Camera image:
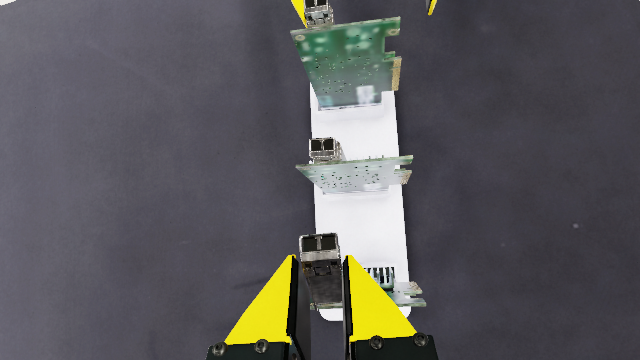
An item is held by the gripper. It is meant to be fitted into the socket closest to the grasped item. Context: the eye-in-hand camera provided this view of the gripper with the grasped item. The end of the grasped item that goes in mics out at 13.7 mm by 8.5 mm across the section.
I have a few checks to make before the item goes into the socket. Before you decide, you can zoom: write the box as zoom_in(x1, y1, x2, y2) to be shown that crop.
zoom_in(260, 210, 410, 360)
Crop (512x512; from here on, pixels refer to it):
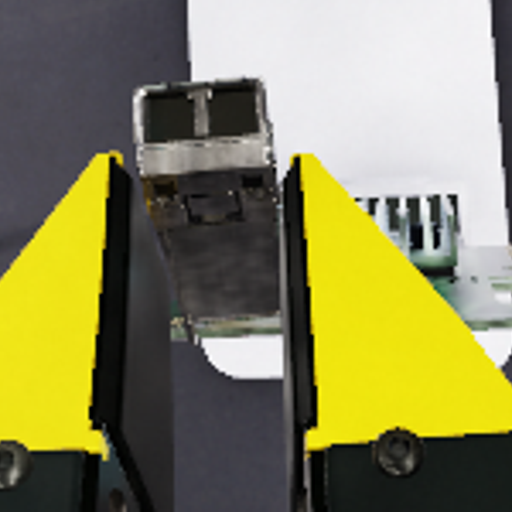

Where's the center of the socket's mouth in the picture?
(252, 292)

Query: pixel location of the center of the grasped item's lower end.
(238, 314)

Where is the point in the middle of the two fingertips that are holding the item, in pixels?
(211, 205)

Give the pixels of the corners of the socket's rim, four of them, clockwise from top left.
(204, 260), (297, 257), (301, 325), (208, 328)

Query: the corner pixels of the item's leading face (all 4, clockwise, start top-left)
(186, 287), (285, 279), (291, 341), (189, 349)

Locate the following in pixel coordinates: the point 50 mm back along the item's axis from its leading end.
(206, 147)

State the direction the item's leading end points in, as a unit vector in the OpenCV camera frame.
[0.09, 0.60, 0.79]

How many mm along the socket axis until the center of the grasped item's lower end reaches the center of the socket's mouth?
Hard to tell when looking along the axis: roughly 3 to 24 mm. A look from the side would settle it.

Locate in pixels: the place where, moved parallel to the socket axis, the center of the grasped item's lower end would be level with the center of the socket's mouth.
(253, 294)

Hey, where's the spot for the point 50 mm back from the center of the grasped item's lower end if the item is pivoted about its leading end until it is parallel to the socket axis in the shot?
(173, 395)

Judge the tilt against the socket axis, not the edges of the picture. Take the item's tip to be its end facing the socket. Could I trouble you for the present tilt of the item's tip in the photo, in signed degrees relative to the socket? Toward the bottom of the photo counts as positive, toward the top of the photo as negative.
+28°

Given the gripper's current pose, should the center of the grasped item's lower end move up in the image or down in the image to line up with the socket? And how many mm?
0 mm

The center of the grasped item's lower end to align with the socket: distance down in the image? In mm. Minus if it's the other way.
0

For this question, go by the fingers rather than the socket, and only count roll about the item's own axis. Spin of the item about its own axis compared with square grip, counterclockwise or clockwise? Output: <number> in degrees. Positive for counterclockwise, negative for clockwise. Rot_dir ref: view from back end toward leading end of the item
1
